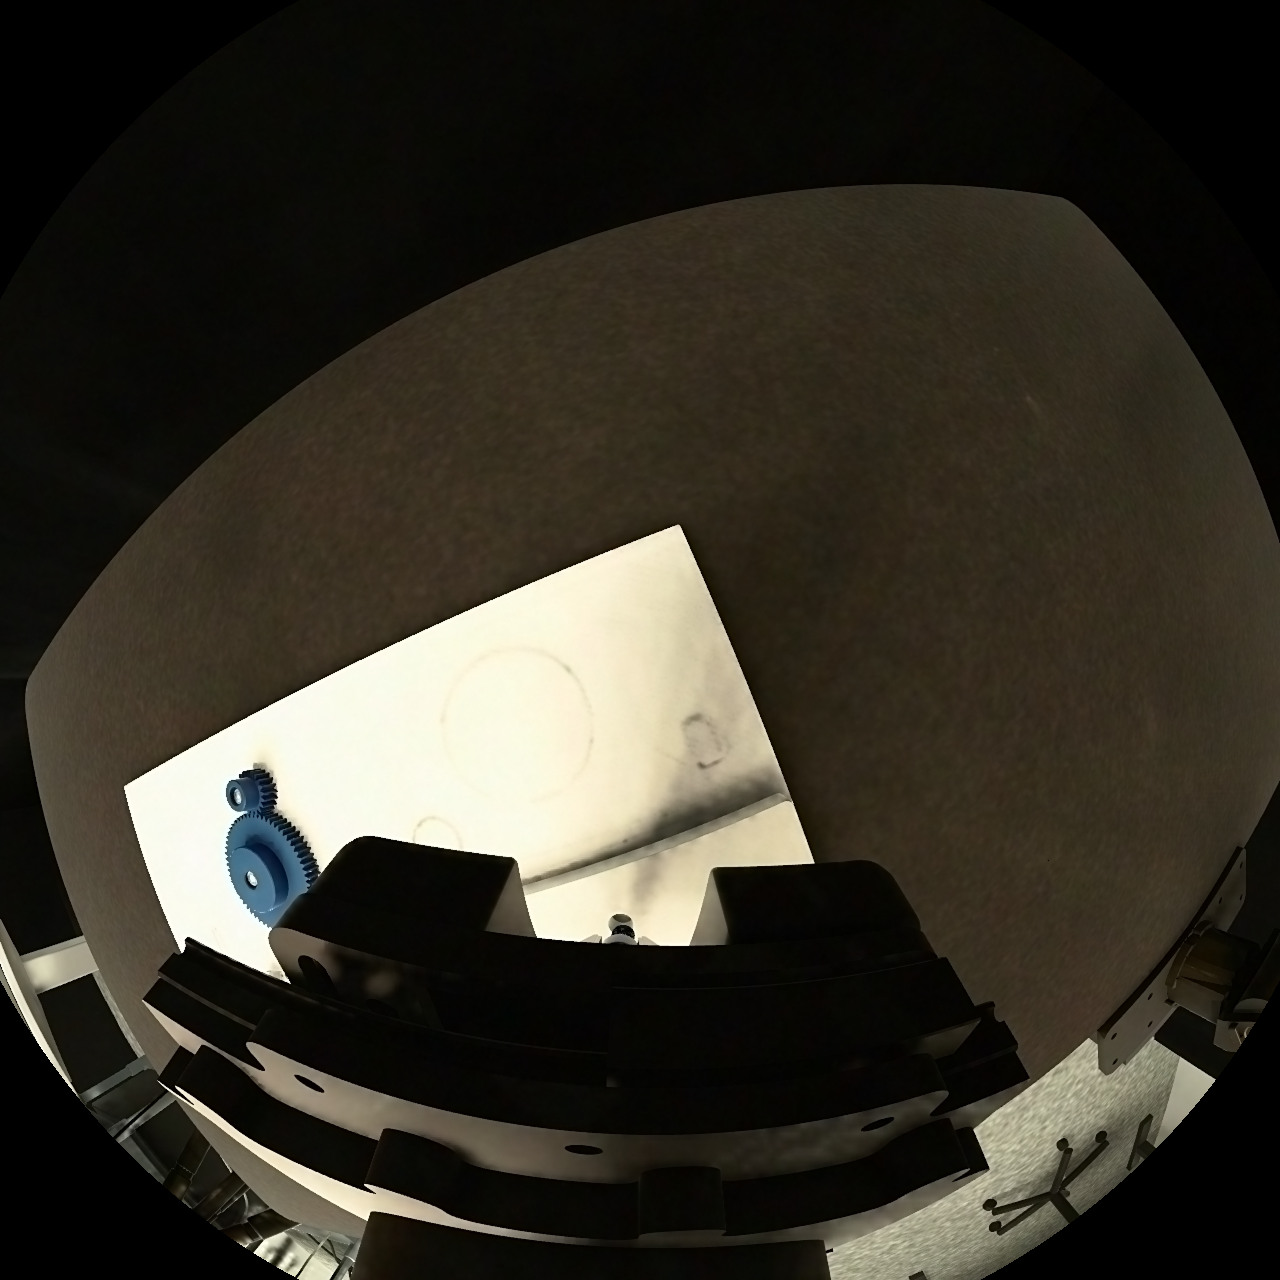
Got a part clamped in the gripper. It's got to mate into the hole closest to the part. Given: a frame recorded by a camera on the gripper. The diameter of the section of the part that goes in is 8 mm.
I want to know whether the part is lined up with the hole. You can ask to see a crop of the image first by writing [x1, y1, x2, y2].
[590, 870, 690, 970]
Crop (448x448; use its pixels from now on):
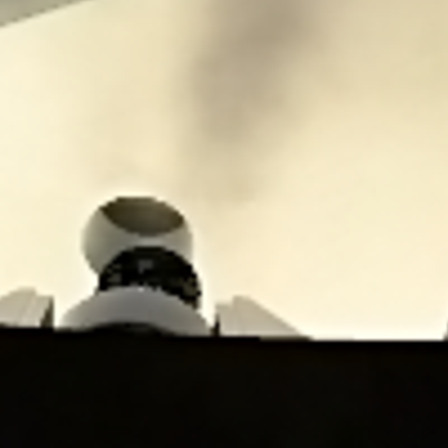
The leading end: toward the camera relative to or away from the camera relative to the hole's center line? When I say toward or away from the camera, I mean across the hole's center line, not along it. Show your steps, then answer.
Leading end at (149, 290), hole at (137, 244)
Gap along the axis ≈ 12.5 mm
Pushed straight in, it lands at (159, 224)
Its miss has a component of 23.6 px toward the camera
Scale that way ≈ 10.29 px/mm
Offset = 23.6 / 10.29 = 2.3 mm
=> toward
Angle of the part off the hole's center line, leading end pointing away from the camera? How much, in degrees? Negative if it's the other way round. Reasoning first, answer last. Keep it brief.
If it were straight, the part would be seen about 28° from end-on
It's seen about 19° from end-on
Its back end leans 28 - 19 = 9° toward the camera, so its leading end points away from the camera
=> 9
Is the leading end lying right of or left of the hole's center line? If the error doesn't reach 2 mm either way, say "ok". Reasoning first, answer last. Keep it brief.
Leading end at (149, 290), hole at (137, 244)
Gap along the axis ≈ 12.5 mm
Pushed straight in, it lands at (159, 224)
Its miss has a component of 18.4 px right
Scale that way ≈ 12.11 px/mm
Offset = 18.4 / 12.11 = 1.5 mm
=> ok
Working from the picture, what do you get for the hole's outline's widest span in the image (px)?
111 px
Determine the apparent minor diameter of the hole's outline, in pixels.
94 px
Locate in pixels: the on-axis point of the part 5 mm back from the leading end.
(145, 311)
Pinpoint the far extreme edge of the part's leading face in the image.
(141, 337)
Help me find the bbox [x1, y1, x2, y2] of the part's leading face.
[97, 244, 201, 336]
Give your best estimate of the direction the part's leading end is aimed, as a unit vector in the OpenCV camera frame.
[0.03, 0.26, 0.97]
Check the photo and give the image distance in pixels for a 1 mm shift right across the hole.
12.1
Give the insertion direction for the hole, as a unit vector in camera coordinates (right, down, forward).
[0.04, 0.11, 0.99]
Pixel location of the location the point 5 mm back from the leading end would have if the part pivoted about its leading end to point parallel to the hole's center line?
(144, 319)
